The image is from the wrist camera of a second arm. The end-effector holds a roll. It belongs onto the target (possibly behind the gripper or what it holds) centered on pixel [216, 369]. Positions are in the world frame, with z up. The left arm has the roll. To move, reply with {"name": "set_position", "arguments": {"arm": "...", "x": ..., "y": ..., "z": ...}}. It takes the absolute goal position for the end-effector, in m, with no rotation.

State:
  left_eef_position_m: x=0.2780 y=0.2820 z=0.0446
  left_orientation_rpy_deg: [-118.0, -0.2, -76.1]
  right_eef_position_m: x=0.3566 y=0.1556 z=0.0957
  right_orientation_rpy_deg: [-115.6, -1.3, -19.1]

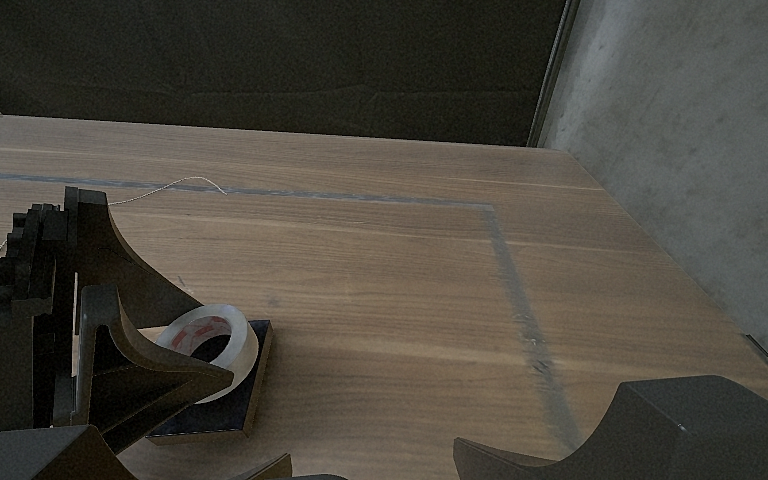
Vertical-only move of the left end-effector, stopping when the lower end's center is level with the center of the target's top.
{"name": "set_position", "arguments": {"arm": "left", "x": 0.2780, "y": 0.2820, "z": 0.0343}}
